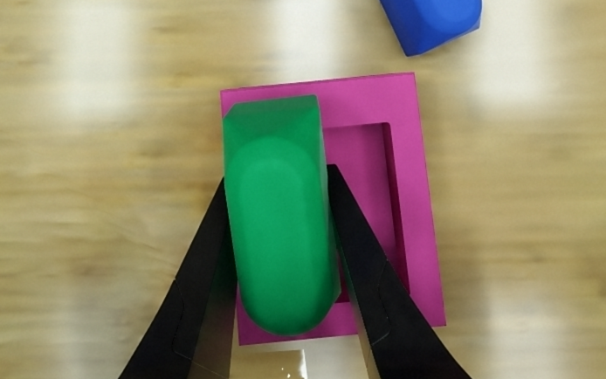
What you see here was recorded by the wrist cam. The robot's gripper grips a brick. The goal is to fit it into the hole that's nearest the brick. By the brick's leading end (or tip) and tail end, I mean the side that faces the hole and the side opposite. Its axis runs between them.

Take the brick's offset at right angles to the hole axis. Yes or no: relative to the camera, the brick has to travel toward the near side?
No
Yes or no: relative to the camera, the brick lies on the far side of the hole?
No
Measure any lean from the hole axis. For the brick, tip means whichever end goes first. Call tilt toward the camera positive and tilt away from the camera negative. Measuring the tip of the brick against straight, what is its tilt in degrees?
+10°
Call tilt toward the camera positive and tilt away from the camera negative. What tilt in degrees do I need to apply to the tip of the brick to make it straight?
-10°
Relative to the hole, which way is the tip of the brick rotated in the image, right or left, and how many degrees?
Right, 4 degrees
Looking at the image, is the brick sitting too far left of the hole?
Yes
